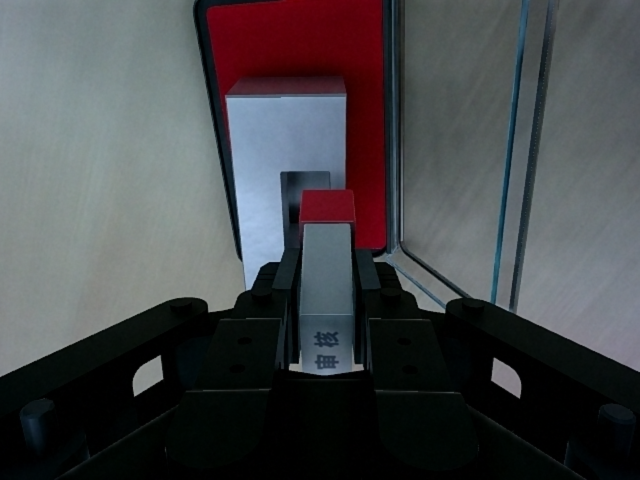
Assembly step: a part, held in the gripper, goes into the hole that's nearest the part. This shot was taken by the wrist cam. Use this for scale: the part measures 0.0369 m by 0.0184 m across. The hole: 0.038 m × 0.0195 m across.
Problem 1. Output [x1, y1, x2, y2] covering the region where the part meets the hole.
[160, 40, 510, 390]
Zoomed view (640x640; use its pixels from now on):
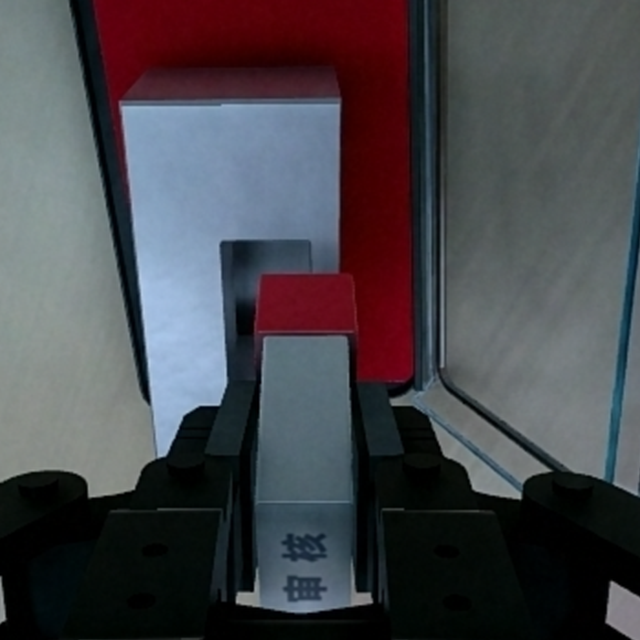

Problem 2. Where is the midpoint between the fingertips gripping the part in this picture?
[306, 446]

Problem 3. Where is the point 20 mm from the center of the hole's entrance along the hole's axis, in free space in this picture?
[264, 363]

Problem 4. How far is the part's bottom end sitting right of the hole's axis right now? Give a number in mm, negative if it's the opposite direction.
+9

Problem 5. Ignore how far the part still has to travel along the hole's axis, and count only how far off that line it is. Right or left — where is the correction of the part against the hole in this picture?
Left

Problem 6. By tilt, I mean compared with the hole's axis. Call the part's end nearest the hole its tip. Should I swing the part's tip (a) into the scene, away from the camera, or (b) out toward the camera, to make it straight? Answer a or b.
a

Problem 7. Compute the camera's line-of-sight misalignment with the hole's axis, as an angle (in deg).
25.0

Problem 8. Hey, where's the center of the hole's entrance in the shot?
[267, 321]

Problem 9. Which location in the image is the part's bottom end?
[306, 352]

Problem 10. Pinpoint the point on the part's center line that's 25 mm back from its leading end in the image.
[306, 425]

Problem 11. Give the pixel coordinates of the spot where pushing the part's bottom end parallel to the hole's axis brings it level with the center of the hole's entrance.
[306, 322]

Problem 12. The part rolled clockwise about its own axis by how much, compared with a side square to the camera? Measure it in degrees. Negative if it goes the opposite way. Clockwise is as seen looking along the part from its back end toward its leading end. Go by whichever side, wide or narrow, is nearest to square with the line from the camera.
-0.8
